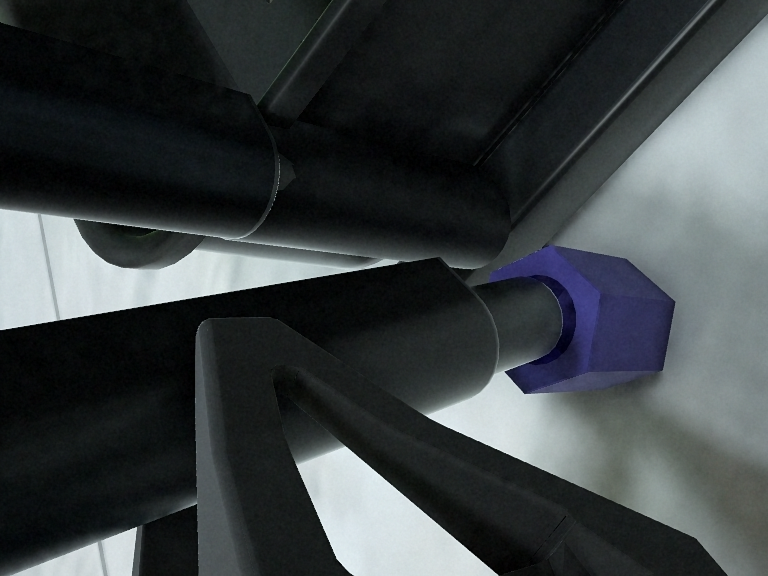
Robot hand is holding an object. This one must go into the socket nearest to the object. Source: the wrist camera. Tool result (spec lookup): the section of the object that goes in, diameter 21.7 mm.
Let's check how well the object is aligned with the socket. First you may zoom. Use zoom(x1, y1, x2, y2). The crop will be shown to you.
zoom(350, 200, 680, 530)
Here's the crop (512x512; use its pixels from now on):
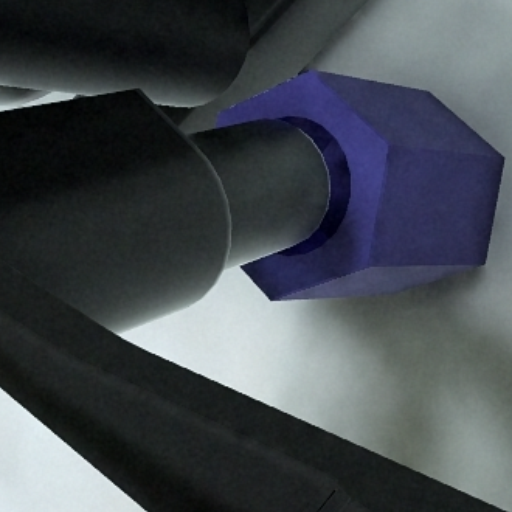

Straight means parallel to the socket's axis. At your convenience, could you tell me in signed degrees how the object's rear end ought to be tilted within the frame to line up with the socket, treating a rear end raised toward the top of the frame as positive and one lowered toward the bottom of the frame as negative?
+11°

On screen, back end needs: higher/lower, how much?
Higher, 11°

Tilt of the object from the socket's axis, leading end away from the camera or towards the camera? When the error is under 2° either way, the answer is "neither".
neither

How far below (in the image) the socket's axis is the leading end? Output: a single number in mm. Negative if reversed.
0

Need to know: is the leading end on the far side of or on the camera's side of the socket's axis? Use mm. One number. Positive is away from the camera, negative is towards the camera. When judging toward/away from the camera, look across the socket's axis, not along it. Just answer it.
-1

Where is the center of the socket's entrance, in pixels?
(288, 185)

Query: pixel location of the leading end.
(275, 182)

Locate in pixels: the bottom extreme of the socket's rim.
(284, 256)

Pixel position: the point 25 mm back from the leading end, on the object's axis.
(187, 207)

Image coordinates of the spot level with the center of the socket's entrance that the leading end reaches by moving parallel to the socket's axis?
(291, 183)

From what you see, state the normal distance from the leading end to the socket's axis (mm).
1 mm
